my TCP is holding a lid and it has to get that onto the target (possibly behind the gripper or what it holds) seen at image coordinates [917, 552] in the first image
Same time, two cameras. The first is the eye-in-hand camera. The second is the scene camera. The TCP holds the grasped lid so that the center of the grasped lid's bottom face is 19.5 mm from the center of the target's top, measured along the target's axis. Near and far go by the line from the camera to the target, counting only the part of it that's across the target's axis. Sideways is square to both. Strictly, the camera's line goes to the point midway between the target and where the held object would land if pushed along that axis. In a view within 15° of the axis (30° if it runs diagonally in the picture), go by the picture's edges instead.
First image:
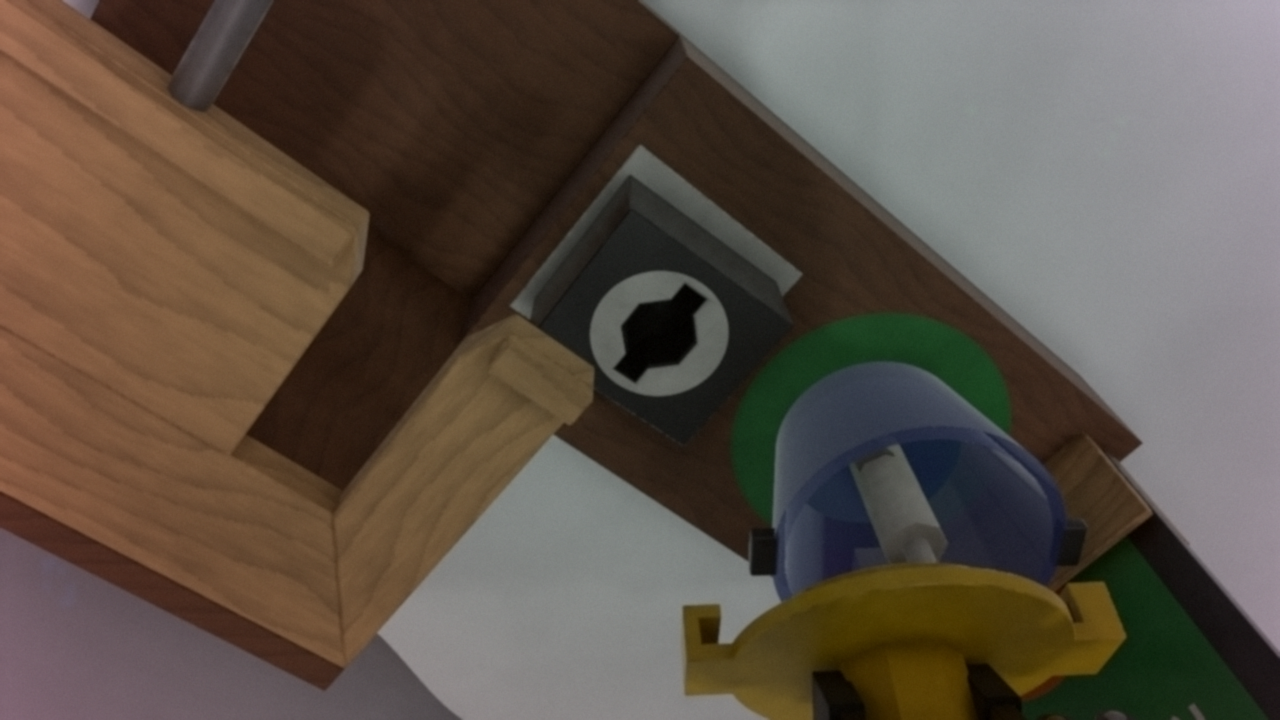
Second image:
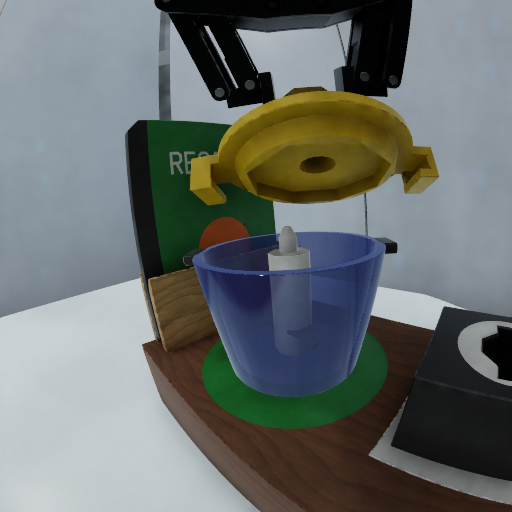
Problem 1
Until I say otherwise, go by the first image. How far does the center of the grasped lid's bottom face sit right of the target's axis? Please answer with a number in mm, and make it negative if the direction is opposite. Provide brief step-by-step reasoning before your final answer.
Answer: Leading end at x=885, y=612, target at x=917, y=552
Gap along the axis ≈ 19.5 mm
Pushed straight on, it lands at x=863, y=553
Its miss has a component of 50.4 px left
Scale that way ≈ 4.42 px/mm
Offset = 50.4 / 4.42 = 11.4 mm
Answer: -11.4

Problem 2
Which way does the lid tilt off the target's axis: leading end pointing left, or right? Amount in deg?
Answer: 7° right

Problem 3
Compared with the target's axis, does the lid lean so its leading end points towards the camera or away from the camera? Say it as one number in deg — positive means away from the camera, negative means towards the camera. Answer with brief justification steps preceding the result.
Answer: If it were straight, the lid would be seen about 45° from end-on
It's seen about 64° from end-on
Its tail end leans 64 - 45 = 19° away from the camera, so its leading end points towards the camera
Answer: -19
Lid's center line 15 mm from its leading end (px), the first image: x=900, y=681
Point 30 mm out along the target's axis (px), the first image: x=960, y=647
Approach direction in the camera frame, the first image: [-0.02, -0.46, 0.89]
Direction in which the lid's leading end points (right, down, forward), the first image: [-0.03, -0.74, 0.67]
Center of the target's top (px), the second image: x=289, y=245
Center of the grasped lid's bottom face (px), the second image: x=320, y=187
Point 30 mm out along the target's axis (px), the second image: x=281, y=160
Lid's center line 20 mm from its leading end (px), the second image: x=313, y=138
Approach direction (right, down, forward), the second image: [0.10, 0.97, 0.22]
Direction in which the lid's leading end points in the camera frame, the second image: [0.04, 0.99, -0.14]
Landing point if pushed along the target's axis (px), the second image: x=324, y=243
